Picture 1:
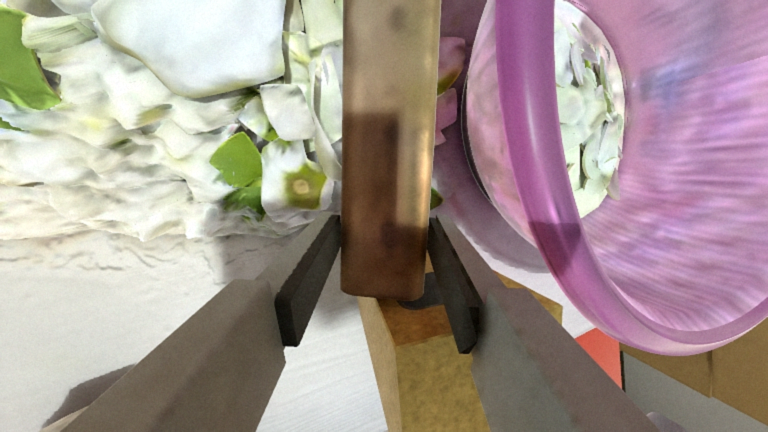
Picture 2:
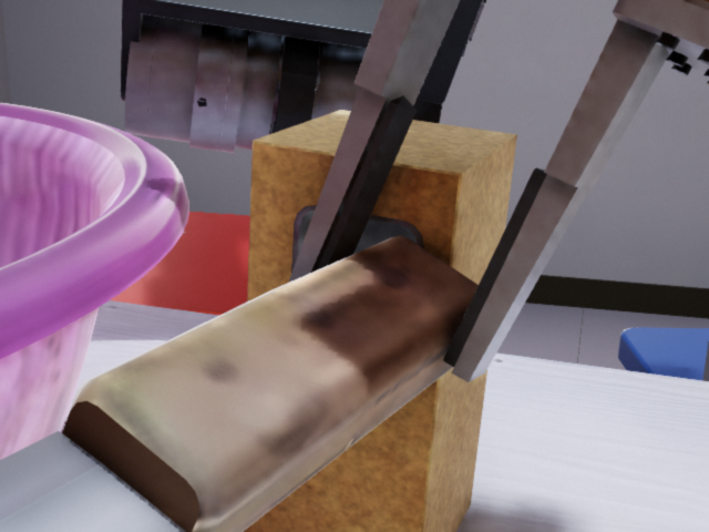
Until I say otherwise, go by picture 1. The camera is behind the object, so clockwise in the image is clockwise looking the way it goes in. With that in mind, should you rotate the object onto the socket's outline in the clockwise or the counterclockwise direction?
Rotate it in the counterclockwise direction.

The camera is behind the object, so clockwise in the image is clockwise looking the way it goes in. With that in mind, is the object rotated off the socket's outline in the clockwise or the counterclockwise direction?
It's rotated off in the clockwise direction.

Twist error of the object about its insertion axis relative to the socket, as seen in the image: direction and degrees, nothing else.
clockwise 22°

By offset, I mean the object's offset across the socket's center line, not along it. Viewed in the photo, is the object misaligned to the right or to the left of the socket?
Left

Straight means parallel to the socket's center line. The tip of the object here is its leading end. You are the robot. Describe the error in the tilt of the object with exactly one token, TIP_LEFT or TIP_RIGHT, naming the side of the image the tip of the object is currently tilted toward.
TIP_LEFT

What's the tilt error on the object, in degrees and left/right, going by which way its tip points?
7° left

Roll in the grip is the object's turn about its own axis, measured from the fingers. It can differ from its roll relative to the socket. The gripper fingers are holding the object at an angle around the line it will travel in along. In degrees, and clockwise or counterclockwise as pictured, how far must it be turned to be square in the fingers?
7 degrees, counterclockwise

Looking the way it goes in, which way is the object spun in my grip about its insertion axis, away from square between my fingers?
Clockwise
